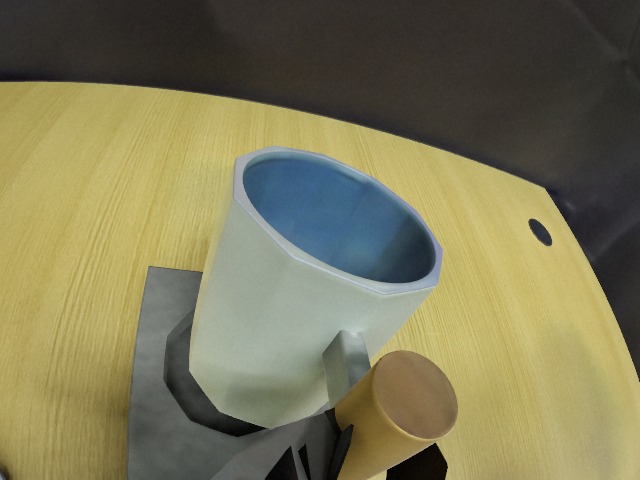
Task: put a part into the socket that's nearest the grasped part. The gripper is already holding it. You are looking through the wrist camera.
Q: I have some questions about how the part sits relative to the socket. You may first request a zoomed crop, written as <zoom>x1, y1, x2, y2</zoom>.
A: <zoom>100, 120, 460, 480</zoom>
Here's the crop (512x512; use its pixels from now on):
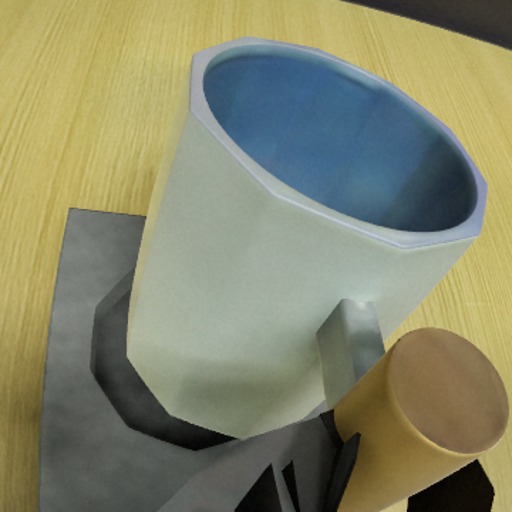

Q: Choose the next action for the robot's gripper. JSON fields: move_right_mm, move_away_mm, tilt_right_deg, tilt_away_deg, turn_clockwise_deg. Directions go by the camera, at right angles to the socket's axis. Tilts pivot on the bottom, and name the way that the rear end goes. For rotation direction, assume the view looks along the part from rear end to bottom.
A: {"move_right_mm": -12.1, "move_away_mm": -3.8, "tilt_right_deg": -1, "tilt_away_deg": -15, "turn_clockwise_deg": 0}

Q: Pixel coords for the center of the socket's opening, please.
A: (193, 346)

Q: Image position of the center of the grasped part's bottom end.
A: (229, 339)

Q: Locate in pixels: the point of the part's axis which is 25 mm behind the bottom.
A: (249, 304)

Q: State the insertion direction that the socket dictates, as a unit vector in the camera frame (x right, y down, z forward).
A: [-0.32, 0.61, 0.73]

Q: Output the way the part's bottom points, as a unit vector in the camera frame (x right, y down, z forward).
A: [-0.40, 0.75, 0.53]

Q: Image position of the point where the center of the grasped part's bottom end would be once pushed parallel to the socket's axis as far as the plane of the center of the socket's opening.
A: (223, 350)

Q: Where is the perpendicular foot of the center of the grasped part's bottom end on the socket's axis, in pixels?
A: (196, 335)
